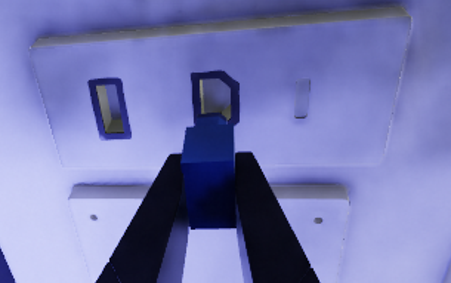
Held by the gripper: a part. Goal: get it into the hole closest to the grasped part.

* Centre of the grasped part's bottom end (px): x=214, y=138
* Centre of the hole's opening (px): x=215, y=104
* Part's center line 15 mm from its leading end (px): x=212, y=168
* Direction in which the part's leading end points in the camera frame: [0.17, -0.60, 0.78]
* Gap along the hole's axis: 26.3 mm
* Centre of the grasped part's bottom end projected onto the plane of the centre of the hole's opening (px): x=217, y=96
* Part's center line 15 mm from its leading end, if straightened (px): x=211, y=168
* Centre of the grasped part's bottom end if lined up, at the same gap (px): x=212, y=146
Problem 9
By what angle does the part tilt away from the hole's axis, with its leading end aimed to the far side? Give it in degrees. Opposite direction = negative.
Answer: -1
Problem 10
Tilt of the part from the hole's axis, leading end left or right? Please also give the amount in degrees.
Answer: 1° left
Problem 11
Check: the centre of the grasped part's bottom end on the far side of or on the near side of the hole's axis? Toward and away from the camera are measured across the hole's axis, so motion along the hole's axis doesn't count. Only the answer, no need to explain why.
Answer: Near side
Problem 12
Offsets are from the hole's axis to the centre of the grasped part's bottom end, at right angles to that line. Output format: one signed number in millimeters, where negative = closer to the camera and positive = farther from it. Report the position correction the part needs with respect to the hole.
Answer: 2.9
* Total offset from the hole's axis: 2.9 mm
